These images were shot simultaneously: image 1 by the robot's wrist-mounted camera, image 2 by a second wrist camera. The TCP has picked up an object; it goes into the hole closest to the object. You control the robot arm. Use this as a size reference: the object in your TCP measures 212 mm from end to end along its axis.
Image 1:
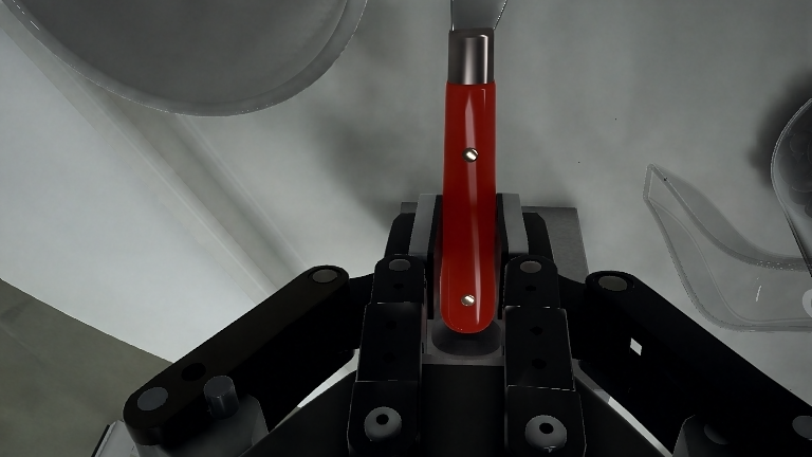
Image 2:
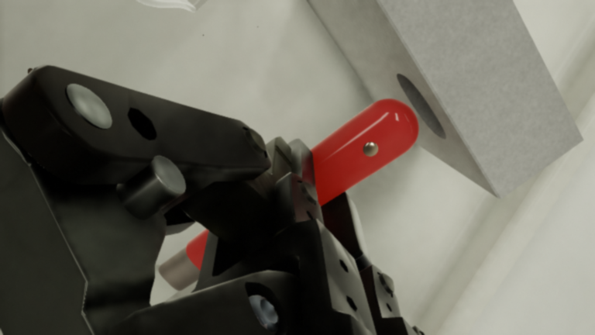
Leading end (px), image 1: (467, 328)
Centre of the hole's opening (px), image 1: (466, 334)
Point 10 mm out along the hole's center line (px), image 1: (467, 315)
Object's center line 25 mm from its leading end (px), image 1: (468, 267)
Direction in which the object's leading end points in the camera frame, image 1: [0.03, 0.86, 0.50]
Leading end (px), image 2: (413, 111)
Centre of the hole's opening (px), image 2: (421, 106)
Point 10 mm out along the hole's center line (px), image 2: (394, 126)
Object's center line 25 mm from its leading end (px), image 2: (345, 157)
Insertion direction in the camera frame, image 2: [0.80, -0.59, -0.07]
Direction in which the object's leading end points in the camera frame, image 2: [0.80, -0.56, -0.24]
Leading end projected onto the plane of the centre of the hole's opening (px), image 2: (420, 106)
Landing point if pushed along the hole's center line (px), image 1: (466, 333)
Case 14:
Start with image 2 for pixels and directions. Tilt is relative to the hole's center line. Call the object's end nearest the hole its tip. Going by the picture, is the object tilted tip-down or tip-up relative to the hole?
tip-down
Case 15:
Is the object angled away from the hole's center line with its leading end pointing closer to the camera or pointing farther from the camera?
Closer
